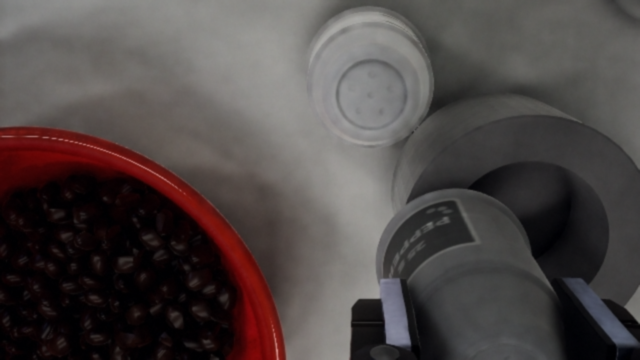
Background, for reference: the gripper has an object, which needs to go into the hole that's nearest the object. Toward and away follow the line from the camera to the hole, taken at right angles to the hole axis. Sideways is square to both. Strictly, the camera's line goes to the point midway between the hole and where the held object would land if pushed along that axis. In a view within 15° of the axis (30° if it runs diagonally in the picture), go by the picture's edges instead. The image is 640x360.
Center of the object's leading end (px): (452,261)
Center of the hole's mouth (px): (526,239)
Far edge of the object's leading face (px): (487,323)
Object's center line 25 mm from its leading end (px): (466,294)
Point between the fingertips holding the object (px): (476,317)
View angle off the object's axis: 22 degrees
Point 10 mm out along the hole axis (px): (534,251)
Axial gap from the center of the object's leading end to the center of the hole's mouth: 5.2 mm
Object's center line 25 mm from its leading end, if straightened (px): (464,295)
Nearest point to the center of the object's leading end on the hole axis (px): (530,245)
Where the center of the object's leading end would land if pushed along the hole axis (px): (449,255)
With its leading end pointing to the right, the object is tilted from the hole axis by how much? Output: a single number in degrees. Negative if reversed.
-1
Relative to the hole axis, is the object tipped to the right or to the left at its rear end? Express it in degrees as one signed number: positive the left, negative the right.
-1
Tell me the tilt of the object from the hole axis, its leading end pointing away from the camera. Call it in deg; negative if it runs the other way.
1
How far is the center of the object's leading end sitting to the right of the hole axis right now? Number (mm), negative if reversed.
-22.9
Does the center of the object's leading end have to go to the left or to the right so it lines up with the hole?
Right
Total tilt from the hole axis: 1 degree
